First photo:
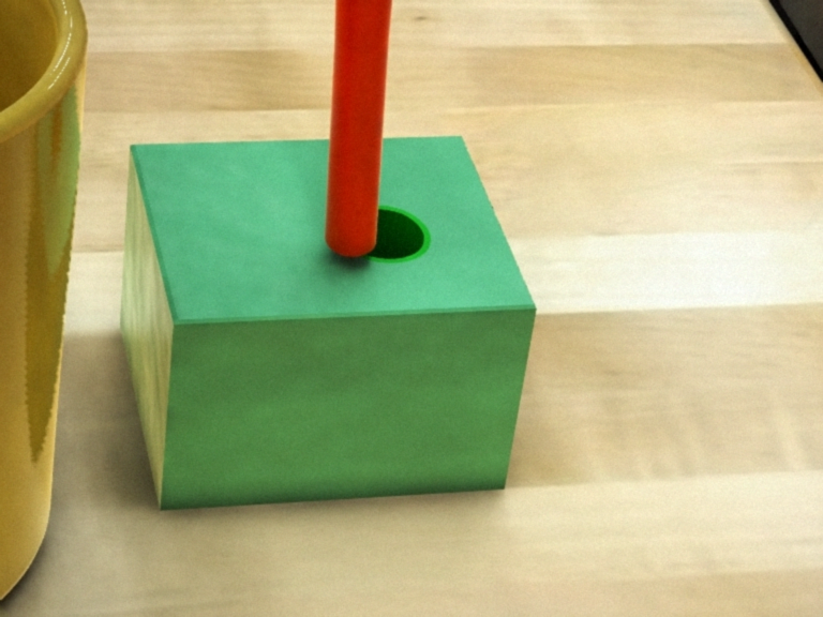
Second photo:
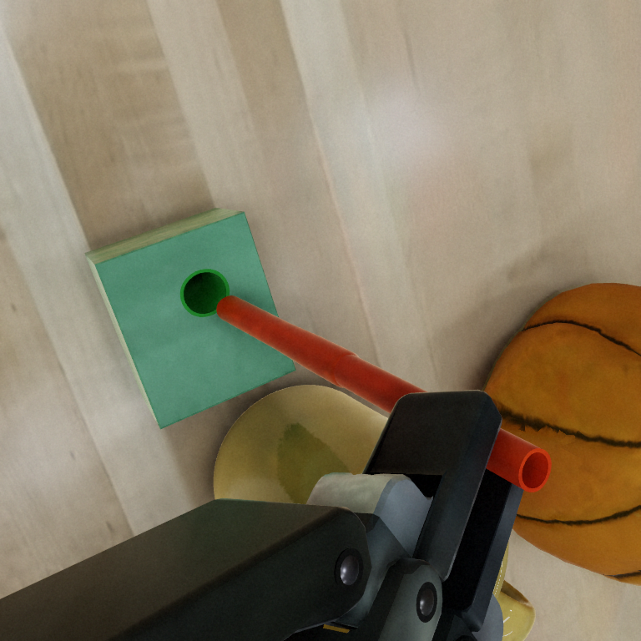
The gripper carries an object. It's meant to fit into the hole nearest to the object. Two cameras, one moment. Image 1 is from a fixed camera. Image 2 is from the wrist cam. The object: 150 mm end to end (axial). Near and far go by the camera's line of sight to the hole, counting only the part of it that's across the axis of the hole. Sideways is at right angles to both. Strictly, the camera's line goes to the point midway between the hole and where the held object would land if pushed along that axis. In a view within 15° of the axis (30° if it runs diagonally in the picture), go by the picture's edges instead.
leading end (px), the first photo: [350, 238]
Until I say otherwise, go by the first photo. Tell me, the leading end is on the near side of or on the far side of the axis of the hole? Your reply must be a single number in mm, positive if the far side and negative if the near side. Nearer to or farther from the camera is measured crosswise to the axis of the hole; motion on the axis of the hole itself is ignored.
-8
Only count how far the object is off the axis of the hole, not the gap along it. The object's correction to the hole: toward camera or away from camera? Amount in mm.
Away from camera, 8 mm.
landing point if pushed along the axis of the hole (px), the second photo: [226, 306]
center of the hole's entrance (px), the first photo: [383, 233]
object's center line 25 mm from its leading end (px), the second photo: [257, 323]
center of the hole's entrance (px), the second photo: [205, 293]
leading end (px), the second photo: [229, 308]
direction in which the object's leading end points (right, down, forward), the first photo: [-0.06, 0.74, 0.67]
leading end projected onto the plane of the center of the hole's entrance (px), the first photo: [348, 254]
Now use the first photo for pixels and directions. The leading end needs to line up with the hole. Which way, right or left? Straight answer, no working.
right
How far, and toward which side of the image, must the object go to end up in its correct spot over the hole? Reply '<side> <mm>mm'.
right 6mm
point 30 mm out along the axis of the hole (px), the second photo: [227, 306]
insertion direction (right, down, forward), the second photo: [-0.38, -0.18, 0.91]
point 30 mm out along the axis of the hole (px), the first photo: [401, 92]
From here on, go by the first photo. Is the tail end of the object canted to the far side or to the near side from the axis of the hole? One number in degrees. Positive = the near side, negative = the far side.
6
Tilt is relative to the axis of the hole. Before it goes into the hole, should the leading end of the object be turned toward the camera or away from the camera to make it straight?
toward
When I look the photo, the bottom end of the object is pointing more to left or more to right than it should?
right
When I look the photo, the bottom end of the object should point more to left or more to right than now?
left
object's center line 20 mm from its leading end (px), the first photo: [355, 150]
